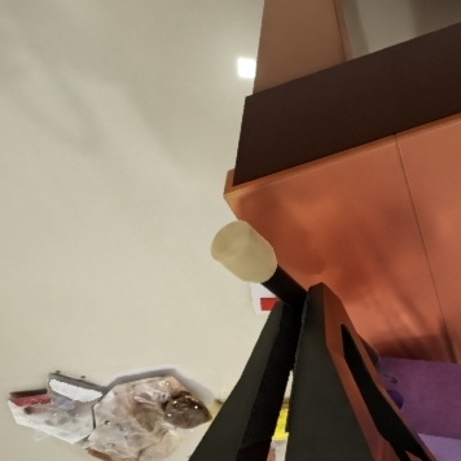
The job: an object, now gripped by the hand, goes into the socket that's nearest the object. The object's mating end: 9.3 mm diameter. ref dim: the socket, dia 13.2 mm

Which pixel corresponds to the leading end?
(396, 383)
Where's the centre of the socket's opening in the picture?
(388, 402)
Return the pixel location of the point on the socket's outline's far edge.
(384, 390)
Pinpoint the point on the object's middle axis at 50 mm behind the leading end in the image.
(342, 337)
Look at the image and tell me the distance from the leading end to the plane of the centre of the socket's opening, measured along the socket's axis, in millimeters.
1 mm
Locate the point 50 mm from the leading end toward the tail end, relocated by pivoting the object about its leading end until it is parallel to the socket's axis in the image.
(368, 311)
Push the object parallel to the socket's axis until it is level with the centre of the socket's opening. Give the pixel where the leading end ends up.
(397, 384)
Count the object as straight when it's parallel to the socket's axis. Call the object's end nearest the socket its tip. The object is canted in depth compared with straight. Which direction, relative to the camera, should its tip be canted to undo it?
Toward the camera
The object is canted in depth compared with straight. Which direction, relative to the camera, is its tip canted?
Away from the camera
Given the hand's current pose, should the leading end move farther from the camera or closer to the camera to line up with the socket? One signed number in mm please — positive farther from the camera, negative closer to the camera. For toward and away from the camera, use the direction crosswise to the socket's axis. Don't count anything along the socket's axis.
-7
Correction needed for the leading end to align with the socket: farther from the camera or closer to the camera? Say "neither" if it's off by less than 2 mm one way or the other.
Closer
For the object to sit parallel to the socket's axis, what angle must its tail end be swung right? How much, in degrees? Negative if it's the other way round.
14
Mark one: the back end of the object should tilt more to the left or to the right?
right
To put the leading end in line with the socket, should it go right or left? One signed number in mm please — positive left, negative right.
7
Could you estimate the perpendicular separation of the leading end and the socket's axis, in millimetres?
9 mm
